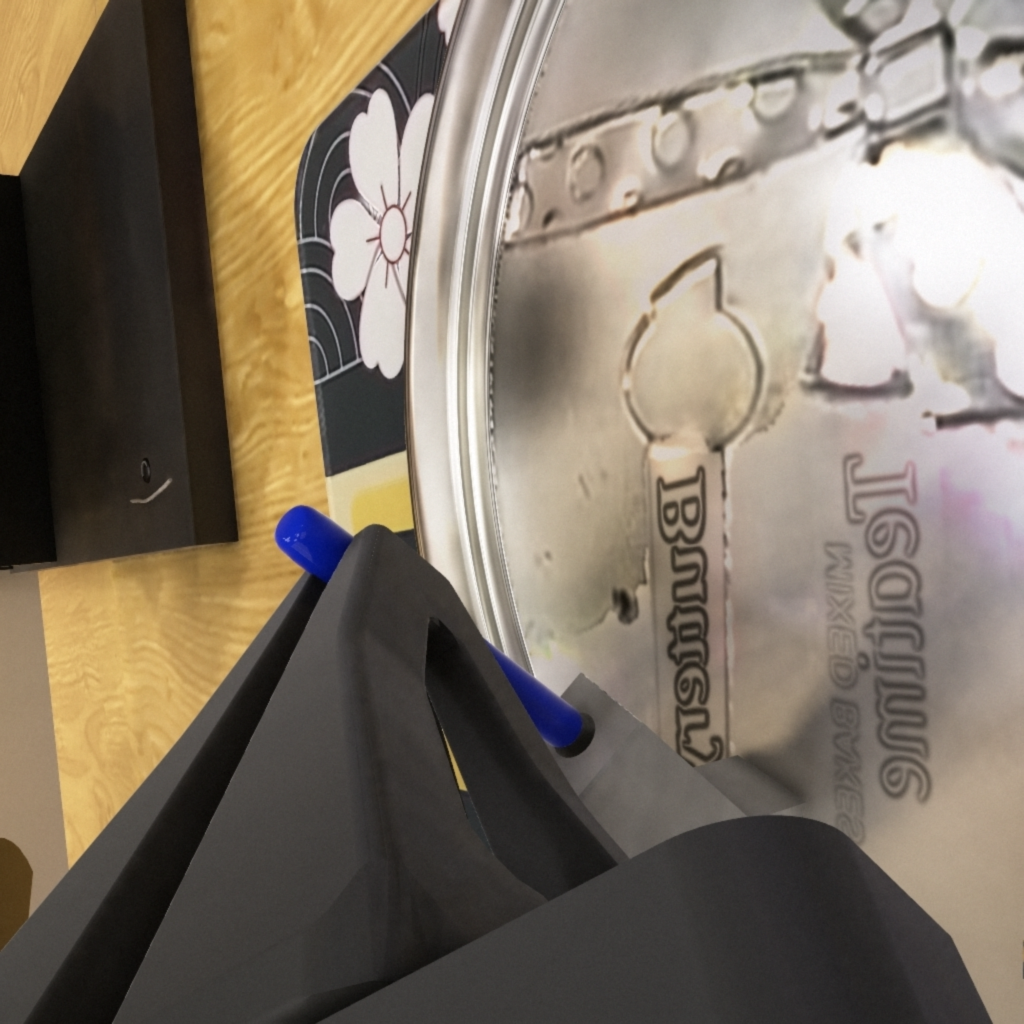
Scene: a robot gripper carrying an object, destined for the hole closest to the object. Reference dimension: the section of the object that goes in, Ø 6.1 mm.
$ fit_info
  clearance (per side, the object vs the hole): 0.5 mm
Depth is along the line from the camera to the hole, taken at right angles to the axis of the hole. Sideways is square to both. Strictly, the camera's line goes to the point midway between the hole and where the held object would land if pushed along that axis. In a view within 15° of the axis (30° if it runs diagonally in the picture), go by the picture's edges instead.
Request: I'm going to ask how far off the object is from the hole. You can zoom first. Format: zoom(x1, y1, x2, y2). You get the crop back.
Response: zoom(480, 650, 610, 780)
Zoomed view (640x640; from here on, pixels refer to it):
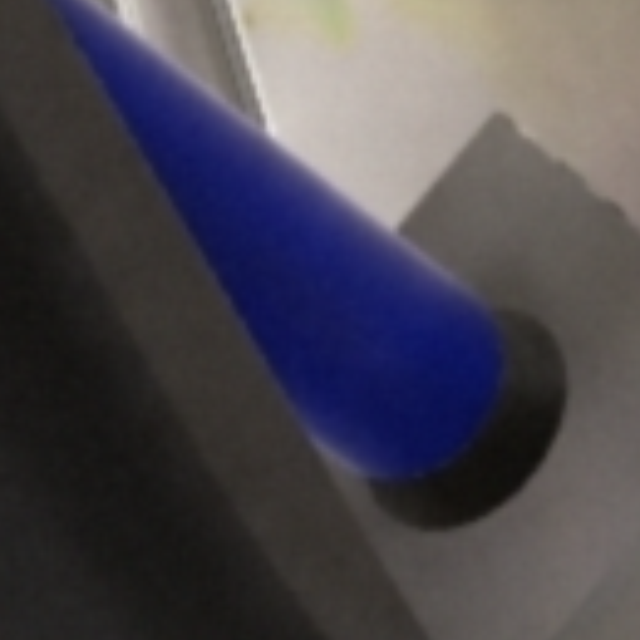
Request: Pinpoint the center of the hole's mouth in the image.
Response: (464, 418)
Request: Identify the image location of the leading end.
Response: (421, 386)
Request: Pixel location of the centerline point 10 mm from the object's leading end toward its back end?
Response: (224, 240)
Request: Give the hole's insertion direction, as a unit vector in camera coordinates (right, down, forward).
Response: [0.58, 0.57, 0.57]
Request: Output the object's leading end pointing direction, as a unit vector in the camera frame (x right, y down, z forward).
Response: [0.58, 0.53, 0.62]
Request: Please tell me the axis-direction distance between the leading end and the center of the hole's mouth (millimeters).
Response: 1.8 mm
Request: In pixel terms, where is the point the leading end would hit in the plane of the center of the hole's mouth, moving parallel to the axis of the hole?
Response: (456, 415)
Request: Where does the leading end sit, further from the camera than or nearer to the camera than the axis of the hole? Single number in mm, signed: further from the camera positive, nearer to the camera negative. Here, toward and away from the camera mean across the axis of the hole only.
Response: +0.3
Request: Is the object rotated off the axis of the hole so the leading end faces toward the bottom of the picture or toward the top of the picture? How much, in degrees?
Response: Up, 2°
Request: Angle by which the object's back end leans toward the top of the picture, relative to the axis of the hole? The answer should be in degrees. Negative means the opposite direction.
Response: -2
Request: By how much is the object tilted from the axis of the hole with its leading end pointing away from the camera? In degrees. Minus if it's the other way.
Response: +3
